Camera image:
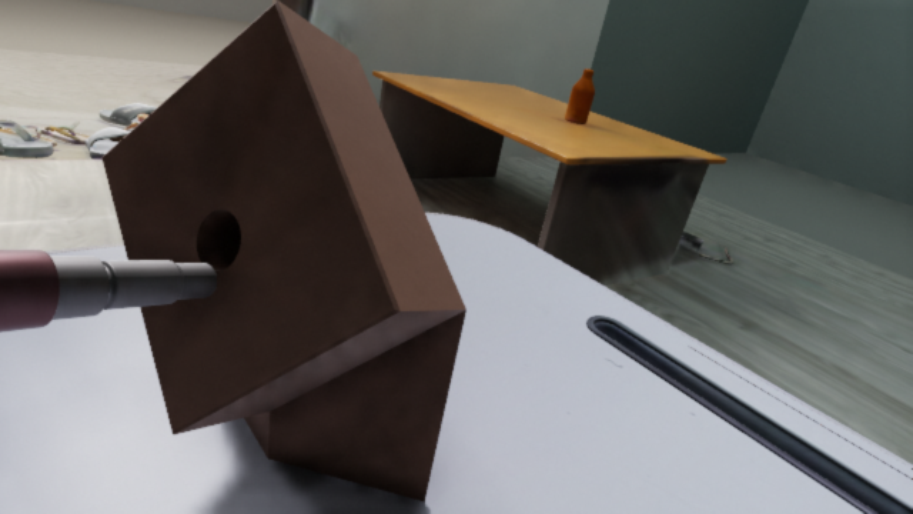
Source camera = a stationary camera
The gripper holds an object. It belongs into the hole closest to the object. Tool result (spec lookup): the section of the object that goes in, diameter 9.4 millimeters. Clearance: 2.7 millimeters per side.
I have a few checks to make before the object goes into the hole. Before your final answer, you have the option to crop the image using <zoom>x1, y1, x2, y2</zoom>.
<zoom>40, 160, 350, 470</zoom>
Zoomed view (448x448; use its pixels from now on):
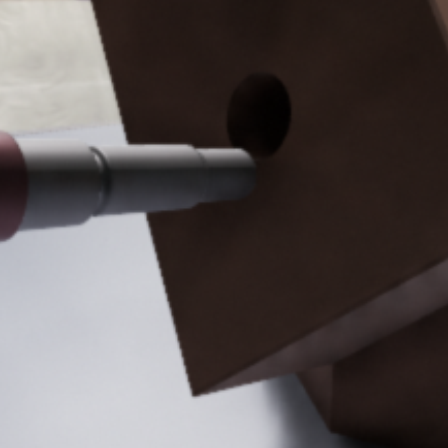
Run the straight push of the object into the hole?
Not yet. Swing the object's tail end 5° up in the image and 3° towards the camera, pivoting on its leading end. Shift the object 0.94 cm up in the image and 0.20 cm away from the camera. Then push it straight in.
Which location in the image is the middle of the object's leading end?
[243, 173]
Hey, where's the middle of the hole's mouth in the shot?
[257, 116]
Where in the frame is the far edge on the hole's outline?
[226, 114]
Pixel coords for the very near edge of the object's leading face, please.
[260, 175]
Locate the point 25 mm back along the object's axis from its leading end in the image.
[73, 182]
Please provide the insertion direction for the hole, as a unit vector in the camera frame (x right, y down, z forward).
[0.43, 0.08, 0.90]
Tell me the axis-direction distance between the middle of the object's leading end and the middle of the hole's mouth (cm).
0.32 cm
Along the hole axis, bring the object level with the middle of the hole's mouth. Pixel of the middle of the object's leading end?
[260, 174]
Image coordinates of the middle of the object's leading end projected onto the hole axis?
[241, 114]
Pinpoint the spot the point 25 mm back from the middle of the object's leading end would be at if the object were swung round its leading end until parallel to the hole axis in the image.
[80, 165]
